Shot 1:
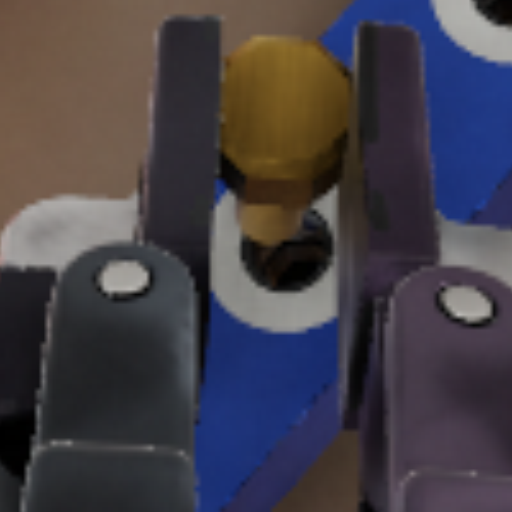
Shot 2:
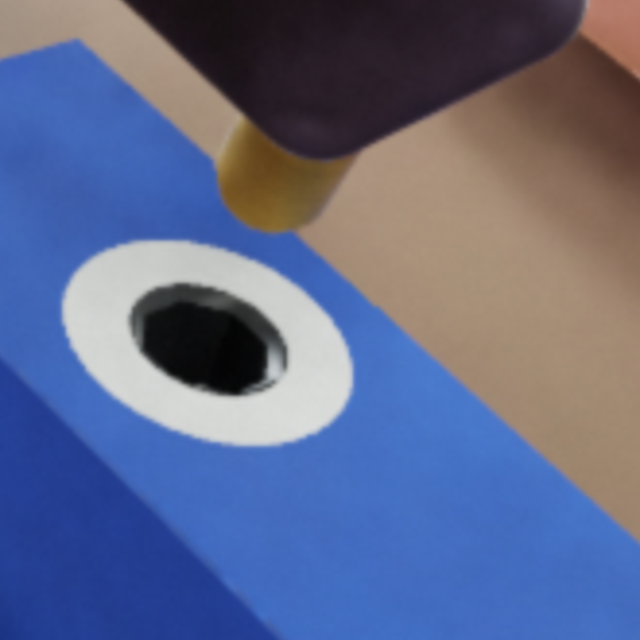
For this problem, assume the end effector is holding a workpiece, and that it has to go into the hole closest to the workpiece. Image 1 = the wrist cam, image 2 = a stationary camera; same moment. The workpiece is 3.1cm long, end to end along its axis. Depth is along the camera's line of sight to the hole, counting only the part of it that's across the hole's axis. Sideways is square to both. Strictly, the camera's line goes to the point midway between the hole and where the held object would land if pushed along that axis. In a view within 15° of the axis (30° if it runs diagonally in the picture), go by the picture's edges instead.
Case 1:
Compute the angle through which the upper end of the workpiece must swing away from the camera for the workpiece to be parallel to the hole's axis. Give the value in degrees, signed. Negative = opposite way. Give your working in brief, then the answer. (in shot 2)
If it were straight, the workpiece would be seen about 55° from end-on
It's seen about 45° from end-on
Its upper end leans 55 - 45 = 10° towards the camera, so its lower end points away from the camera
Final answer: +10
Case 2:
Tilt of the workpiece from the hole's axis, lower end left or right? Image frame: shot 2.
left
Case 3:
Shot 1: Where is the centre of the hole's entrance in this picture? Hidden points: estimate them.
[286, 246]
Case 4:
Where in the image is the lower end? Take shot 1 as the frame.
[268, 218]
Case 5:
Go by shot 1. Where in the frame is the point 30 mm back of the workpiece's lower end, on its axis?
[283, 103]
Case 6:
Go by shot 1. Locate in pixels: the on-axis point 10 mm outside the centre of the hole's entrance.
[274, 223]
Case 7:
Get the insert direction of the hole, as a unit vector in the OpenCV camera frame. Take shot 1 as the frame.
[0.22, 0.38, 0.90]
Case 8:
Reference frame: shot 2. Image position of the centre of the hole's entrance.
[209, 338]
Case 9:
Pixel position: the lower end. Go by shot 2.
[261, 198]
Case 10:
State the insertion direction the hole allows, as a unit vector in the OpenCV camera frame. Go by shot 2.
[-0.26, 0.71, 0.65]
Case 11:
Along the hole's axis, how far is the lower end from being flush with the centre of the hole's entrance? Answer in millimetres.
12.4 mm
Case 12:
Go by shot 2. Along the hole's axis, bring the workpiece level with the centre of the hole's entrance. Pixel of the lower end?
[208, 335]
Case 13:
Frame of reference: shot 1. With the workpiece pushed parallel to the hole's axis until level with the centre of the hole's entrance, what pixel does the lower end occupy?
[283, 248]
